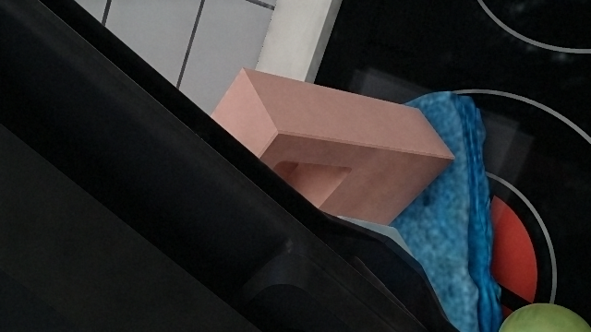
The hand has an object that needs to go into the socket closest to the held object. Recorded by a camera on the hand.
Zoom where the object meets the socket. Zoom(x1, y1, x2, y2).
zoom(160, 22, 470, 332)
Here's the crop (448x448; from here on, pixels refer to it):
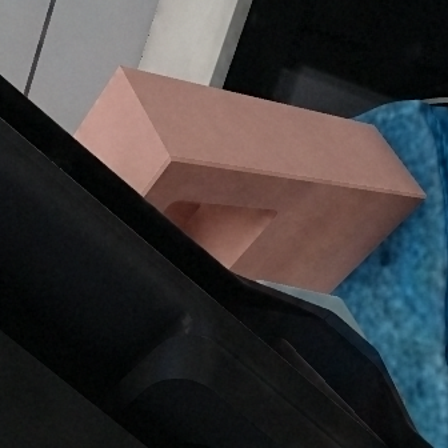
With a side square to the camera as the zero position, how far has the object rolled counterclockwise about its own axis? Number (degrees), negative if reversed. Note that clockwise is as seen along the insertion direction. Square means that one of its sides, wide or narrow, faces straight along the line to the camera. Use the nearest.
32
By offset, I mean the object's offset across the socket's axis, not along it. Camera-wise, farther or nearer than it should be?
Farther
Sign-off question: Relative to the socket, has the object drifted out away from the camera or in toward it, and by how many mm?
Out away from the camera, 9 mm
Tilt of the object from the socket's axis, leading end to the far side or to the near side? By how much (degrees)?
5° to the far side
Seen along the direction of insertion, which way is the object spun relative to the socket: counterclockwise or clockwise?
It's spun clockwise.
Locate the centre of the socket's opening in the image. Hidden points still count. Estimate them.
(187, 255)
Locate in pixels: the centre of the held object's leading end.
(256, 328)
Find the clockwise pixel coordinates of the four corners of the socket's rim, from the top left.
(173, 198), (280, 210), (199, 302), (92, 301)
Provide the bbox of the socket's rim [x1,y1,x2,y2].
[92, 198, 280, 302]
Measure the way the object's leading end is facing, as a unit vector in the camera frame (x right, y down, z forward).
[-0.37, -0.71, 0.60]
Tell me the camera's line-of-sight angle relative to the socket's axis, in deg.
60
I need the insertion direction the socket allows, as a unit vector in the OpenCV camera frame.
[-0.41, -0.74, 0.53]
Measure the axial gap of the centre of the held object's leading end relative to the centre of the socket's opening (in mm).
14
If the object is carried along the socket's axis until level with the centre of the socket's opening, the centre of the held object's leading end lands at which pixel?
(221, 265)
